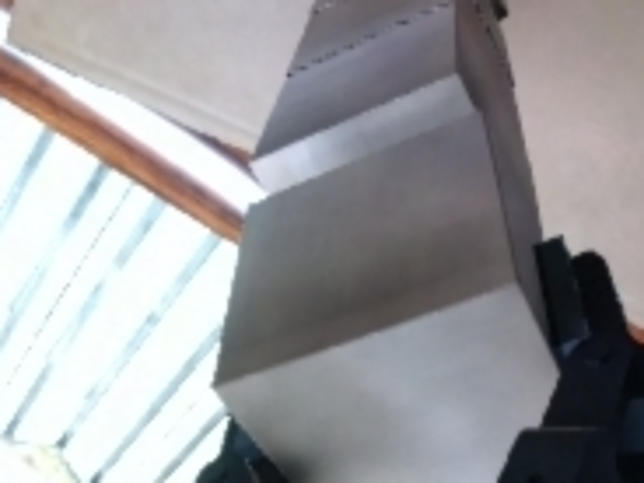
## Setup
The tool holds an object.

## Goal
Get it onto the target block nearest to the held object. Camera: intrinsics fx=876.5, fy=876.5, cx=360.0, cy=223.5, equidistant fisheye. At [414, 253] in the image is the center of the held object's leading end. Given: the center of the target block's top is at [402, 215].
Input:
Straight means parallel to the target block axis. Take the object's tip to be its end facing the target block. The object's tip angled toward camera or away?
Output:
toward
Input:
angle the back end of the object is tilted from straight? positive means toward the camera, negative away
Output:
-4°
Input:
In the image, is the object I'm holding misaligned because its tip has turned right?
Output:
No
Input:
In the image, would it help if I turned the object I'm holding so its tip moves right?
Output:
Yes
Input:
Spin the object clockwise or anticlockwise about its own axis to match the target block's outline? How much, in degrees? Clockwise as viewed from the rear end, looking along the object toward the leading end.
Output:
anticlockwise, 1°
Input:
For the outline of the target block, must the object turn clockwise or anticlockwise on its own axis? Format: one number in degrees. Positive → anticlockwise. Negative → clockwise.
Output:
1
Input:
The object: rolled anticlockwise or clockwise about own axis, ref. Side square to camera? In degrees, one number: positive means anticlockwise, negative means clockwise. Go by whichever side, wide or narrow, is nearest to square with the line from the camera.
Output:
21
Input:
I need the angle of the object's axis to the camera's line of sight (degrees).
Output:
38°
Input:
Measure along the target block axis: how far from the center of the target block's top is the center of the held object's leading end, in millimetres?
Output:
18.0 mm
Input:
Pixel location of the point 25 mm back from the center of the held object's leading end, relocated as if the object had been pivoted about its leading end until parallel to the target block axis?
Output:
[411, 316]
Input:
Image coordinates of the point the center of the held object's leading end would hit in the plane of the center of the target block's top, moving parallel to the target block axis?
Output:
[416, 215]
